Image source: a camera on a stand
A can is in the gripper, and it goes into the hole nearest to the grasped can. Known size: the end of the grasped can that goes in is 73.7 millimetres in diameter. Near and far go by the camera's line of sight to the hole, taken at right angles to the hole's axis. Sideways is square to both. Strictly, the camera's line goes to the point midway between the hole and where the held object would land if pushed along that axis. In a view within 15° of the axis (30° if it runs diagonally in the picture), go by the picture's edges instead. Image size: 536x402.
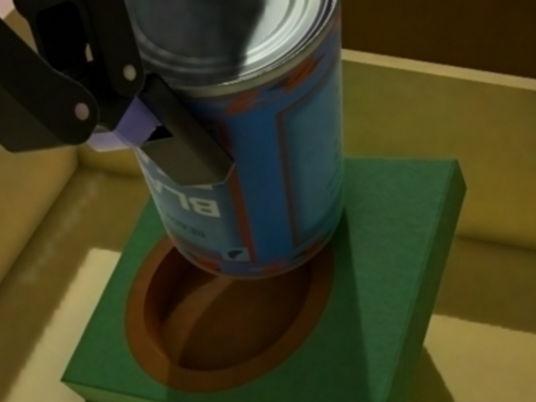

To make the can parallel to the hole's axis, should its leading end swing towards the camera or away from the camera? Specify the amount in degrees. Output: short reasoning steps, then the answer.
Leading end at (252, 199)
50 mm back along its center line: (236, 122)
If it were straight, that would be at (197, 116)
The difference has a component of 22.8 px towards the camera
At about 1.81 px/mm, that's 22.8 / 1.81 = 12.6 mm
Its rear end leans asin(12.6 / 50) = 15° that way, so its leading end points away from the camera
Answer: towards, 15°

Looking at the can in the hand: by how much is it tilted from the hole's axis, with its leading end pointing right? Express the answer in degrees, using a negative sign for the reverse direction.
-11

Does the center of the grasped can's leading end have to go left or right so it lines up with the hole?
left

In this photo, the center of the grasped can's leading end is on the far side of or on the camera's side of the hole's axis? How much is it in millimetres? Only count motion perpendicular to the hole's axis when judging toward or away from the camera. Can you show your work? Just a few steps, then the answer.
Leading end at (252, 199), hole at (224, 287)
Gap along the axis ≈ 15.4 mm
Pushed straight in, it lands at (266, 220)
Its miss has a component of 28.4 px away from the camera
Scale that way ≈ 1.8 px/mm
Offset = 28.4 / 1.8 = 15.8 mm
Answer: far side, 15.8 mm
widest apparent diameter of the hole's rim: 185 px
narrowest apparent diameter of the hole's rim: 138 px
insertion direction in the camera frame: [0.39, 0.54, 0.75]
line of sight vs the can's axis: 33°
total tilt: 18°
